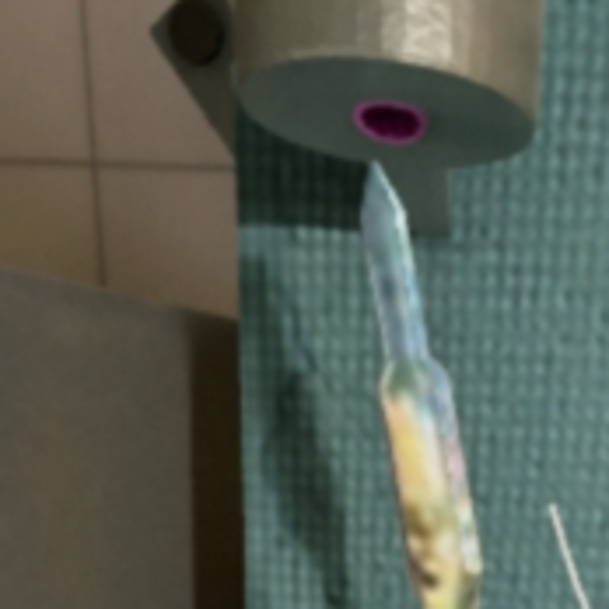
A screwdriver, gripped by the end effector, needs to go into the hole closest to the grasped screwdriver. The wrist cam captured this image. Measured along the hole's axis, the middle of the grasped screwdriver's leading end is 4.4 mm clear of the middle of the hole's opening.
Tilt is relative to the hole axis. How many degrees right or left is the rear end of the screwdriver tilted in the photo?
16° right.
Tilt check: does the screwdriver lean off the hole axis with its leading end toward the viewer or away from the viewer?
Toward
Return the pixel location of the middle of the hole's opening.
(391, 123)
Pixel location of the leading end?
(371, 162)
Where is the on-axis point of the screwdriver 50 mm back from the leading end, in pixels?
(474, 595)
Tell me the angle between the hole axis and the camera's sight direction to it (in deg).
72°
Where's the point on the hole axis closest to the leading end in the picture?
(390, 169)
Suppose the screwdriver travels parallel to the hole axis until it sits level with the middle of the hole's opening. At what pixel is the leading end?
(371, 114)
